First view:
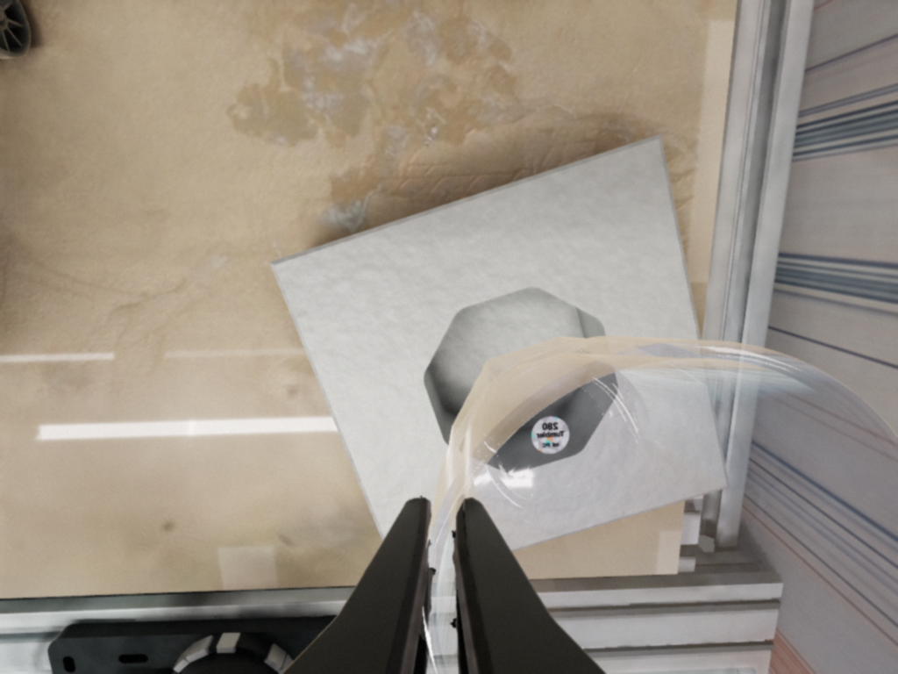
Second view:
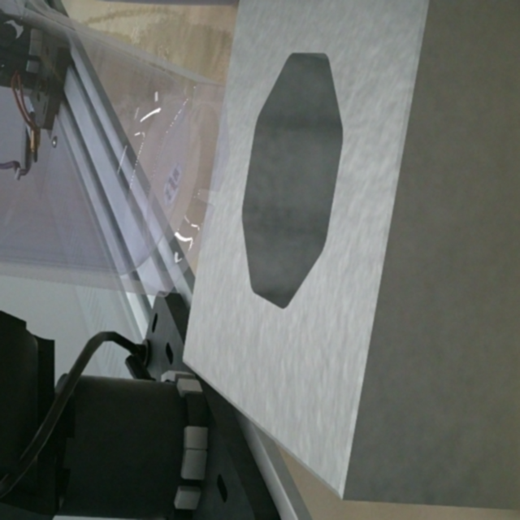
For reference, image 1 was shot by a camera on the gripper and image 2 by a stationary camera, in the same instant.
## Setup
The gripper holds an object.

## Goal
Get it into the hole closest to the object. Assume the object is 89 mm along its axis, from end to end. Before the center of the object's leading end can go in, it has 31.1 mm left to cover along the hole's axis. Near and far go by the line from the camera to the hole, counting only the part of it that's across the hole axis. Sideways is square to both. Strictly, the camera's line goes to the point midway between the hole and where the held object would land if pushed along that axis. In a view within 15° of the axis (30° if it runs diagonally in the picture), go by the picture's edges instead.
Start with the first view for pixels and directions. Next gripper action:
Swing the object's rear end 4° left and 6° to the far side, pivoting on its leading end. Move the object 6.9 mm to the near side. Then push it straight in.
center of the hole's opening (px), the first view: (521, 384)
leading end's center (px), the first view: (548, 432)
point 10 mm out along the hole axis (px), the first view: (526, 393)
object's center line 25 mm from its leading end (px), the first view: (569, 458)
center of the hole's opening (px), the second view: (287, 178)
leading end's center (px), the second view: (182, 187)
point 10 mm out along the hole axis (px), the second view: (255, 173)
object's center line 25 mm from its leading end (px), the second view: (98, 164)
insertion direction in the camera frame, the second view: [0.93, 0.12, 0.34]
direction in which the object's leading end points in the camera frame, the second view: [0.89, 0.23, 0.39]
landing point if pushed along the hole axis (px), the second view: (285, 201)
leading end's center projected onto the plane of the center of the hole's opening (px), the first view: (529, 398)
